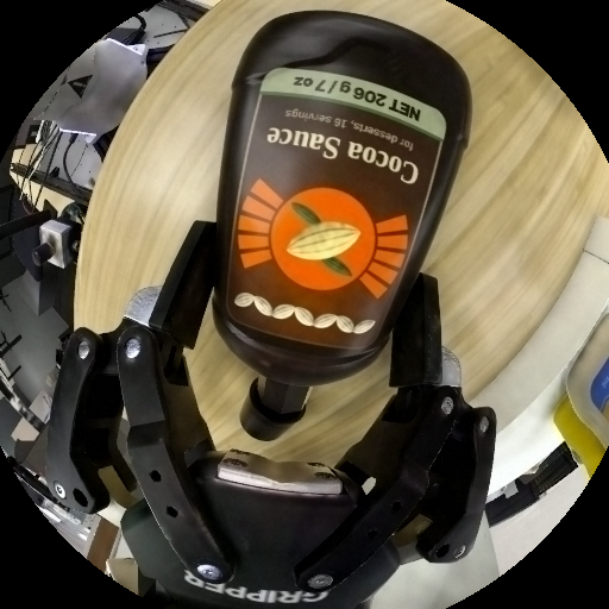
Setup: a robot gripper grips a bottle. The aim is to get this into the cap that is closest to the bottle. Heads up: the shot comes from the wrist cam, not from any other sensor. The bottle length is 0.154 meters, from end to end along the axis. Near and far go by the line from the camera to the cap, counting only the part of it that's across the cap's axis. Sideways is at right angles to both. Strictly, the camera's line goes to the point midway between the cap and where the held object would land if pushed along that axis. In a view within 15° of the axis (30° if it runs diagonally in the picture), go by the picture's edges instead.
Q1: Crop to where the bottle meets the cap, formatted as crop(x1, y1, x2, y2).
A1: crop(220, 180, 470, 430)
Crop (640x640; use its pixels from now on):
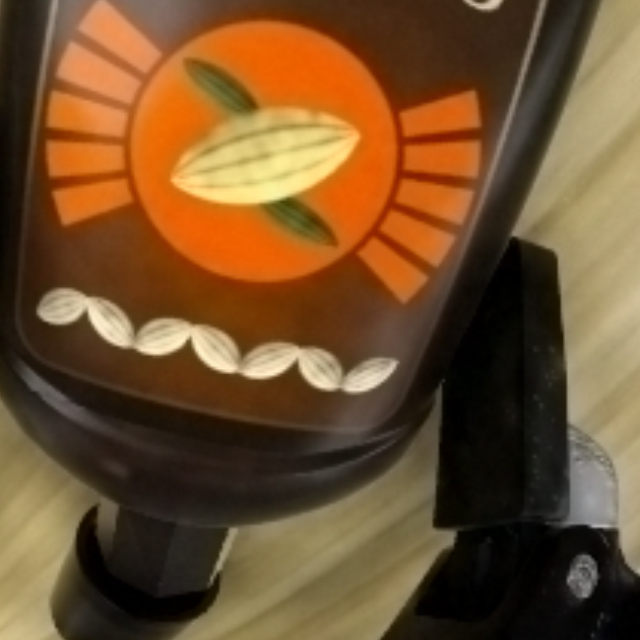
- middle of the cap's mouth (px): (151,555)
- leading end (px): (162,544)
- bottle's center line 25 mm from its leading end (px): (185,452)
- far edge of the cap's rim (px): (179,517)
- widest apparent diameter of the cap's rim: 137 px
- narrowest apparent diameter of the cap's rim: 100 px
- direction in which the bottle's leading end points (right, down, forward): [-0.21, 0.86, 0.46]
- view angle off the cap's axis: 42°
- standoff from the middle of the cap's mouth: 0.0043 m
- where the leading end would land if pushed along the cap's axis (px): (153,556)
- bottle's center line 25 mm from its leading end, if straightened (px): (220,462)
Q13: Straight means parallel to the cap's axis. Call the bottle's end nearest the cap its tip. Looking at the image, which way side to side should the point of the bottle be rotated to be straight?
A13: Left
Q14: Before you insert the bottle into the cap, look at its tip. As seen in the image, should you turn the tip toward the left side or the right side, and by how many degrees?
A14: The left side, 14 degrees
